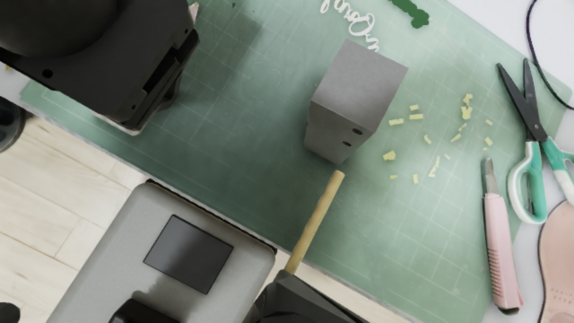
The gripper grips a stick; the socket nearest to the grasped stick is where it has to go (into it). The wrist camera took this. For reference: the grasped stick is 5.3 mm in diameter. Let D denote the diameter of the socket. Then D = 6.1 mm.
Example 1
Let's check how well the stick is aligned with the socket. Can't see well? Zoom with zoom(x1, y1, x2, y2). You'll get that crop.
zoom(300, 110, 430, 240)
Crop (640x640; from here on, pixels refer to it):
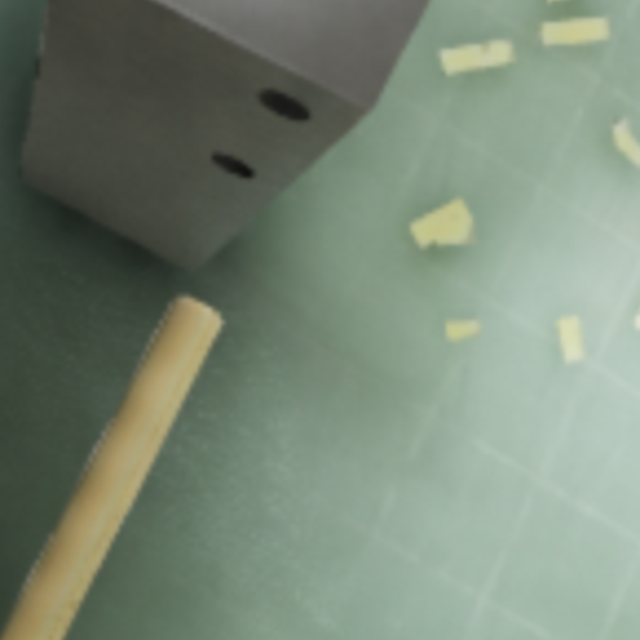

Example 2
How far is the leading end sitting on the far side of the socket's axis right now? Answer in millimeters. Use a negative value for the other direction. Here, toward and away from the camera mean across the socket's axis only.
-8

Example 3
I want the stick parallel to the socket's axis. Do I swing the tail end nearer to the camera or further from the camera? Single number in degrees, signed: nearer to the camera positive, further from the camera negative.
-1

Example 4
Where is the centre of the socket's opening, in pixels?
[283, 105]

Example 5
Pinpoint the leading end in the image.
[199, 307]

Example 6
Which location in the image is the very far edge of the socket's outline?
[279, 114]

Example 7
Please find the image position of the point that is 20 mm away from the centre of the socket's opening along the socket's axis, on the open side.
[199, 263]

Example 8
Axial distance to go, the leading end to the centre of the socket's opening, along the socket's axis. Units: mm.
26 mm

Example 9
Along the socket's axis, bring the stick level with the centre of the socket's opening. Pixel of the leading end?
[315, 86]

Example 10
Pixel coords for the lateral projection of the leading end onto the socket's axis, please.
[173, 312]

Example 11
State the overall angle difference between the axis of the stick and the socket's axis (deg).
1°
